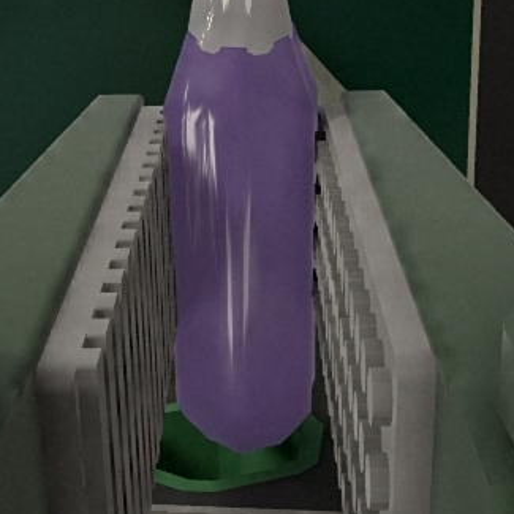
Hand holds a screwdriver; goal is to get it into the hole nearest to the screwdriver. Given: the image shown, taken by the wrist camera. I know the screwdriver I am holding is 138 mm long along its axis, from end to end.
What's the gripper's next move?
Tilt the screwdriver's back end 16° away from the camera, pivoting on its leading end. Move the screwdriver 3.7 mm left. Then push it straight in.
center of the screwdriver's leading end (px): x=247, y=423
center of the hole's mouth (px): x=215, y=439
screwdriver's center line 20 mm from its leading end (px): x=244, y=280
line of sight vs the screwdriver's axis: 49°
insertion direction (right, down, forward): [0.01, 0.93, 0.36]
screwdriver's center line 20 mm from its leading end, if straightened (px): x=243, y=258
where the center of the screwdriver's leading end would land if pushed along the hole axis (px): x=247, y=441
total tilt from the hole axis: 16°
